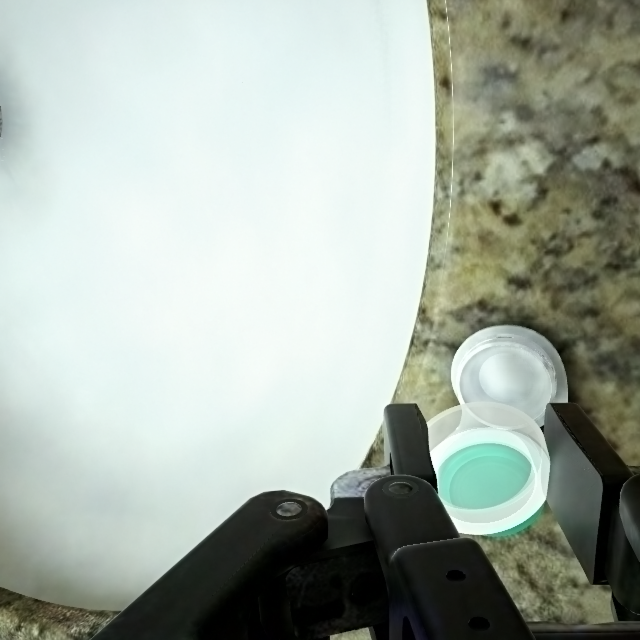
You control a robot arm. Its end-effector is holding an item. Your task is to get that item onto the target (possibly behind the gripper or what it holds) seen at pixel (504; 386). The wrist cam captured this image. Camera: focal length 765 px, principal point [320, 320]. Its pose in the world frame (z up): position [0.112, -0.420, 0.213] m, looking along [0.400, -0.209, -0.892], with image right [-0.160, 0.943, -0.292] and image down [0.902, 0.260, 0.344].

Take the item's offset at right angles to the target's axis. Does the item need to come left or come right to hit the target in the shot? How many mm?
Right, 3.2 mm

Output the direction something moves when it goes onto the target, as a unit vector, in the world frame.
[0.00, 0.00, -1.00]

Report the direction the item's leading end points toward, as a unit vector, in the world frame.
[-0.06, -0.30, -0.95]

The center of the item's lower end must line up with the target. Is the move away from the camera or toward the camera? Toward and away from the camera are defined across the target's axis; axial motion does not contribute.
away

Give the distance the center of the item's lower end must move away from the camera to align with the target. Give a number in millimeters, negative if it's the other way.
+0.7

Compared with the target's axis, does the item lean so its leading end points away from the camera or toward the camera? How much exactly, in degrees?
toward, 5 deg

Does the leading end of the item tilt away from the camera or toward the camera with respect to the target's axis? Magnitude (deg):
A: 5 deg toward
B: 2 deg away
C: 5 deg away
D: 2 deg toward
A

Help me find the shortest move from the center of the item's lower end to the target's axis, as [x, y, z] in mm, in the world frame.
[0.4, 3.3, 0.0]

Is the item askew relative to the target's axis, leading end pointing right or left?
left

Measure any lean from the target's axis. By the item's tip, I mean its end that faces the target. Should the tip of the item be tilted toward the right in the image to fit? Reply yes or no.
yes
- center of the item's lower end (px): [476, 459]
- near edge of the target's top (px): [513, 342]
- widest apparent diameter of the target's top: 100 px
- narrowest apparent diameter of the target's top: 87 px
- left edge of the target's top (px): [455, 376]
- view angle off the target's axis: 25 deg
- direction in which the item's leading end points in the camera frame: [0.01, -0.46, 0.89]
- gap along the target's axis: 42.3 mm
